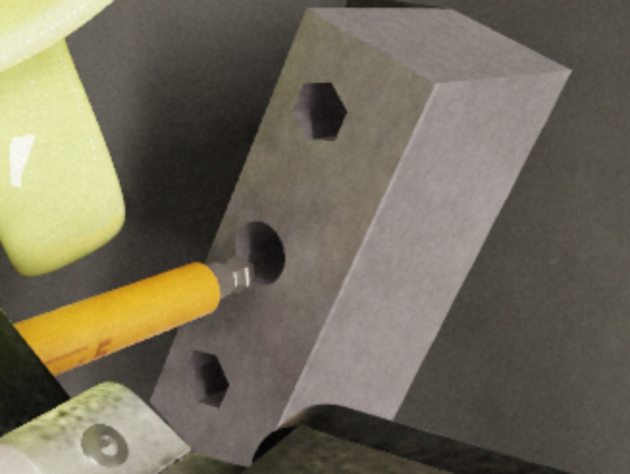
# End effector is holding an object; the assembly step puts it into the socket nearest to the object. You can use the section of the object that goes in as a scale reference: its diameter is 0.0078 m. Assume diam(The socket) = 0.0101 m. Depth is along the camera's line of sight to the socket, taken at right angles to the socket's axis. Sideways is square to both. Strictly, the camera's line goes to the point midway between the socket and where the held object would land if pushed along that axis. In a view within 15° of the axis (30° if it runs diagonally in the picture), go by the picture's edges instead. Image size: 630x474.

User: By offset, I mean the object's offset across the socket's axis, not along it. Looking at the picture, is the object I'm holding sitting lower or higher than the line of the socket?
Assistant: lower
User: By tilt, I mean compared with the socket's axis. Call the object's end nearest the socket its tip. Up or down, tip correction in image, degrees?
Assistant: Down 3°
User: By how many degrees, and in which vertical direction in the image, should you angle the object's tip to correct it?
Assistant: 3° down
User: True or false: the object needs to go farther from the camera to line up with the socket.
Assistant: False
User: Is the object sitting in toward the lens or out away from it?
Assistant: out
